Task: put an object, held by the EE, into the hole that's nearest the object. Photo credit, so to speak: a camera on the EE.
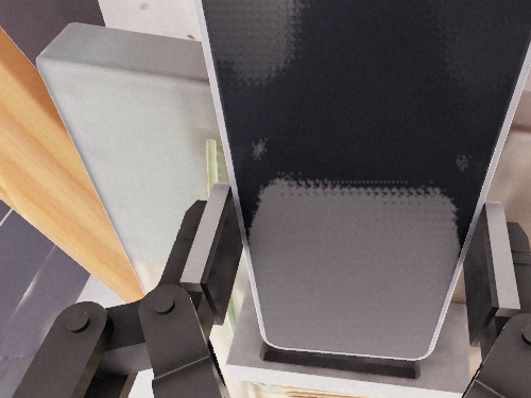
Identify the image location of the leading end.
[345, 347]

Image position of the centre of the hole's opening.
[339, 359]

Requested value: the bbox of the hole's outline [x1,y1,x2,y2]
[258, 338, 420, 380]

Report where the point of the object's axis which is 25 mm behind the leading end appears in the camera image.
[348, 313]

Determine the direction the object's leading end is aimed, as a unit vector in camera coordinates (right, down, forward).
[-0.02, 0.66, 0.75]

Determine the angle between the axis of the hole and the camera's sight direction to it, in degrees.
24 degrees

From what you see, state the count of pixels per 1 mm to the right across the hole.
2.2

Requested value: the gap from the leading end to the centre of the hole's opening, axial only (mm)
13 mm

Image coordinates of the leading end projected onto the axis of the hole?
[341, 345]

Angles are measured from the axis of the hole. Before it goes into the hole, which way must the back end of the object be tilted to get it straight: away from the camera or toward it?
The back end must be tilted 5° toward the camera.

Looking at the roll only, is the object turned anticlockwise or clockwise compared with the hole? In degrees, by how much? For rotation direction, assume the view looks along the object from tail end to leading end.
Anticlockwise, 1 degree

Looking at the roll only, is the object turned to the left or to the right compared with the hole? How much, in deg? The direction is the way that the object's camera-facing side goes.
Right, 1 degree

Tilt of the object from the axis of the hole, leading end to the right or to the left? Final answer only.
Right

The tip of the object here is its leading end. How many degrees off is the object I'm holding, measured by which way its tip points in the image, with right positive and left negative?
2°

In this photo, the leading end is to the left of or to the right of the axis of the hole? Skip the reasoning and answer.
Right

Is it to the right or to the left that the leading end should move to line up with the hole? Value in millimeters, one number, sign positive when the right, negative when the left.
-2
